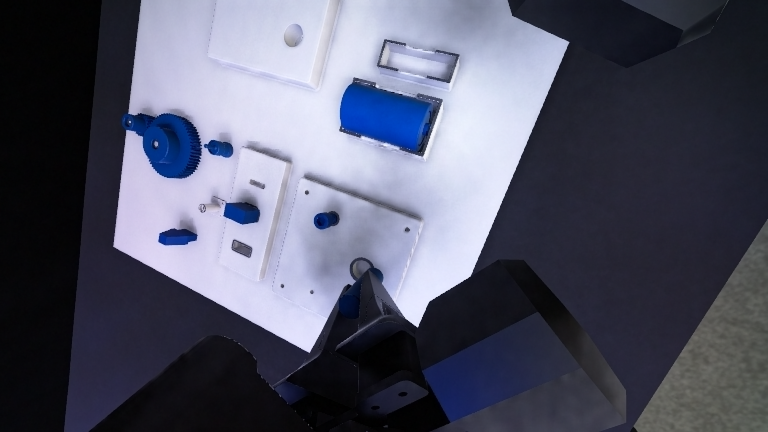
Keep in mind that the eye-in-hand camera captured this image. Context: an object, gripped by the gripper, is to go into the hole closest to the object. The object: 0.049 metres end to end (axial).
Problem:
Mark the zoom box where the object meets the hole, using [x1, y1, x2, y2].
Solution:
[330, 220, 430, 320]
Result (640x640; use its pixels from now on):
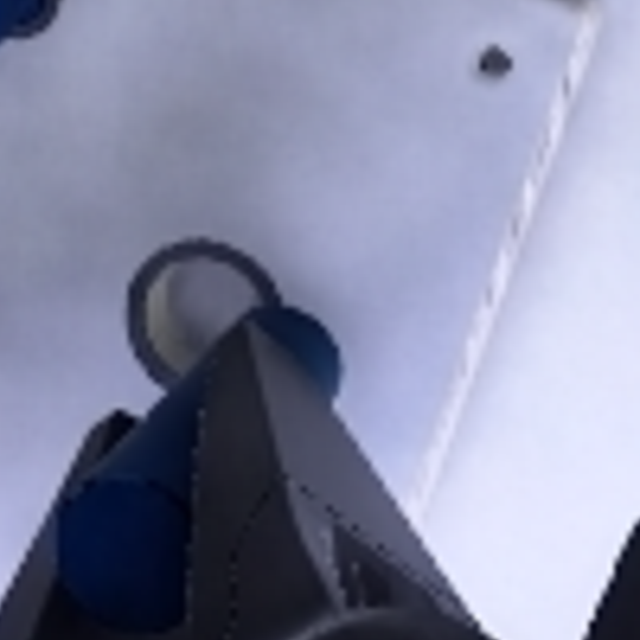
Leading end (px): [281, 364]
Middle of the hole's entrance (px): [205, 323]
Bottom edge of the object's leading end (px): [282, 425]
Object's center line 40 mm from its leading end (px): [164, 511]
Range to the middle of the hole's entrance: 19.9 cm
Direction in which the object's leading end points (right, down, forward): [0.25, -0.12, 0.96]
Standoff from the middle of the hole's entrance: 1.6 mm
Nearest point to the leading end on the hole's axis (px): [200, 327]
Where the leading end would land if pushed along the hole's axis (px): [285, 359]

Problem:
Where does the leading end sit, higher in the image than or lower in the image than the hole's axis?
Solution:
Lower

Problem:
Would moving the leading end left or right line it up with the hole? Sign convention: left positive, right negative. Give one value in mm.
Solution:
10.8

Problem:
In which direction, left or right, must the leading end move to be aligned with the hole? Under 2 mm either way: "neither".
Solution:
Left

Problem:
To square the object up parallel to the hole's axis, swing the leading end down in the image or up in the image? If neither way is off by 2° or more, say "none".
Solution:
none
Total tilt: 1°
